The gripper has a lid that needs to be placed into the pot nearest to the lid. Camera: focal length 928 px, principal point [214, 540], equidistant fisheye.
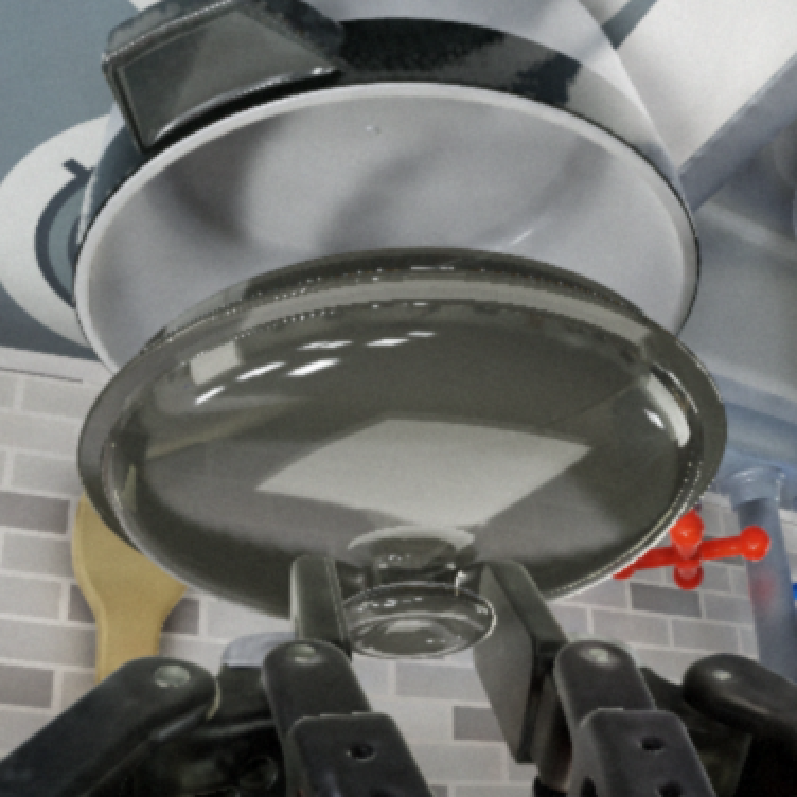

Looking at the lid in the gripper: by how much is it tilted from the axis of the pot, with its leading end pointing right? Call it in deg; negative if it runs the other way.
-1
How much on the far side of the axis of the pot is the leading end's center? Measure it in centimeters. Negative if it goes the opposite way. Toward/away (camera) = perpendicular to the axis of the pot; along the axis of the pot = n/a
0.83
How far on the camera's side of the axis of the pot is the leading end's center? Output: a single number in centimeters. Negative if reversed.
-0.83
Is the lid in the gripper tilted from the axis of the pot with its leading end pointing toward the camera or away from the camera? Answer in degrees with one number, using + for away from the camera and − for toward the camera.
4
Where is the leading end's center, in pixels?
[401, 445]
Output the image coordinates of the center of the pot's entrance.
[389, 322]
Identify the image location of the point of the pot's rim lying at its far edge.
[399, 454]
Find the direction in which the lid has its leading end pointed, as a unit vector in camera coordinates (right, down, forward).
[0.04, -0.90, 0.43]
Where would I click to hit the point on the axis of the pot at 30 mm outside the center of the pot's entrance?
[398, 457]
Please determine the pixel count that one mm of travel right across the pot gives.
5.0
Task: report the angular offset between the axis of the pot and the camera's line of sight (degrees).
56 deg
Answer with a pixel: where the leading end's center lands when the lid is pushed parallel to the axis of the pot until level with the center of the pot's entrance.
[395, 344]
